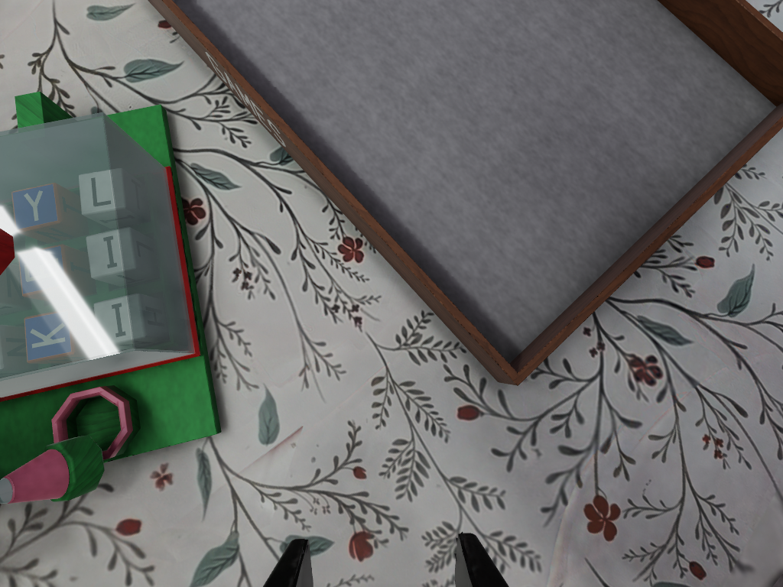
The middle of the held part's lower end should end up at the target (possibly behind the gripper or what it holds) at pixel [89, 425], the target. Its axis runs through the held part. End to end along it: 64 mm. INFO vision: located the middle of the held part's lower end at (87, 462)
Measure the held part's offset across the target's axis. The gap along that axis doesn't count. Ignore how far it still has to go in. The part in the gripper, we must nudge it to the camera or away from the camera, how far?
Away from the camera, 5 mm.
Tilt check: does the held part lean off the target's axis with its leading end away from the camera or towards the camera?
Towards
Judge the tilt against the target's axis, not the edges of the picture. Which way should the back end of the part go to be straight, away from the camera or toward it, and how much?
Toward the camera, 25 degrees.
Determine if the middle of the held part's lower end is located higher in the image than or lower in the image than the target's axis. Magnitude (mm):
Lower, 15 mm
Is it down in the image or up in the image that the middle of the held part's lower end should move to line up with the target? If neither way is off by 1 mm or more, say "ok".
Up
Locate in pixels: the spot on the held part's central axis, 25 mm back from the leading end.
(13, 487)
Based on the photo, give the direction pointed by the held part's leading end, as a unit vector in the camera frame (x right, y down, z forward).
[0.37, 0.02, 0.93]
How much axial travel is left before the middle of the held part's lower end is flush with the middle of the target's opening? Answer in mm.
11 mm
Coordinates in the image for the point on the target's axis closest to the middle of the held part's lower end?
(70, 429)
